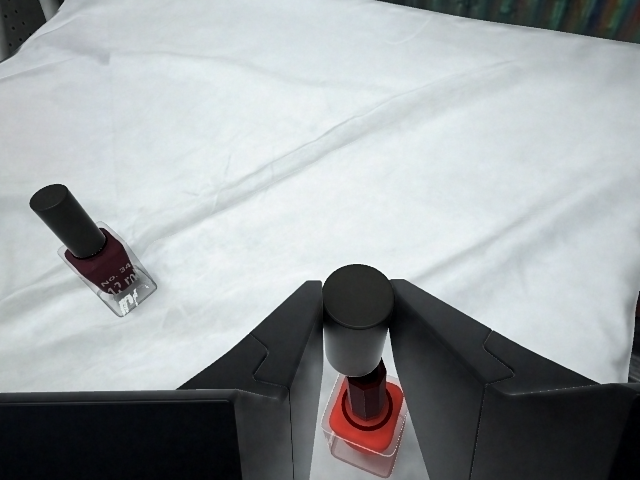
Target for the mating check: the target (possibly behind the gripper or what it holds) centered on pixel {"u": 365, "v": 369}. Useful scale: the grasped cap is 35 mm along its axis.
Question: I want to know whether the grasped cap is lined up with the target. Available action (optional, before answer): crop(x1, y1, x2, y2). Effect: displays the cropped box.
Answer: crop(270, 280, 430, 440)
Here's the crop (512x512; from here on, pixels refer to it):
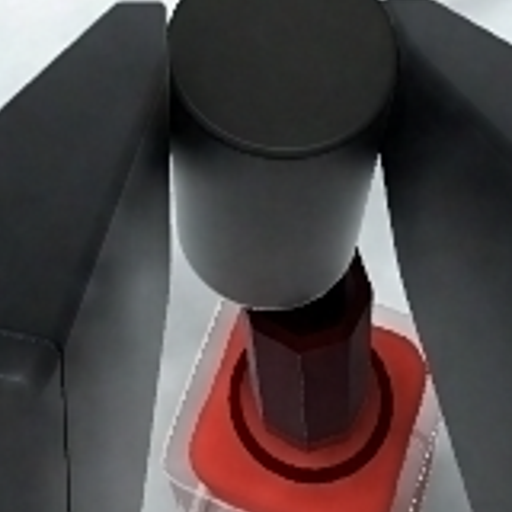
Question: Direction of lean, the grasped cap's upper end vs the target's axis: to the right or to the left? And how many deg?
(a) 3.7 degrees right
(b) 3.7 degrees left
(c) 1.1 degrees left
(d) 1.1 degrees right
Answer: a
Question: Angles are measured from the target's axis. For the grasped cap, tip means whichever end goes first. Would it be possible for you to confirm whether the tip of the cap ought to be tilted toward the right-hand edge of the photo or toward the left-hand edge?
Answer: It ought to be tilted toward the right-hand edge.
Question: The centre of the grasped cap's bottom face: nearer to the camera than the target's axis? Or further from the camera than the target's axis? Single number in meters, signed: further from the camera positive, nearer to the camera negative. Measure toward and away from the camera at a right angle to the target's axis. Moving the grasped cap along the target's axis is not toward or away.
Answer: 0.0039
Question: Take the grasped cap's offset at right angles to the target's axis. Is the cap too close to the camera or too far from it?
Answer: Too far
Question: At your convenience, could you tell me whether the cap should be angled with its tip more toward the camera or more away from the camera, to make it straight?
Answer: Toward
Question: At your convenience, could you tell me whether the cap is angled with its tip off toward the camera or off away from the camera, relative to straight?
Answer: Away
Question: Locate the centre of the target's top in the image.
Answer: (304, 285)
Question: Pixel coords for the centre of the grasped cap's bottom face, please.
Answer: (267, 219)
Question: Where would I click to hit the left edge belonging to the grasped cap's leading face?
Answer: (175, 222)
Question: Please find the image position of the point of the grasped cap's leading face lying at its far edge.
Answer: (262, 134)
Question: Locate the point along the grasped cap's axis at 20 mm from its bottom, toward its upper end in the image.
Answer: (274, 130)
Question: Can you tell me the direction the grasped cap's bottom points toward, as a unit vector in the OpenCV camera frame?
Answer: [0.04, 0.57, 0.82]
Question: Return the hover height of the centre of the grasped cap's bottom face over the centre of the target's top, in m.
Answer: 0.0062
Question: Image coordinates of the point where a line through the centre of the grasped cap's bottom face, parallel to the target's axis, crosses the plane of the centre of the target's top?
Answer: (269, 247)
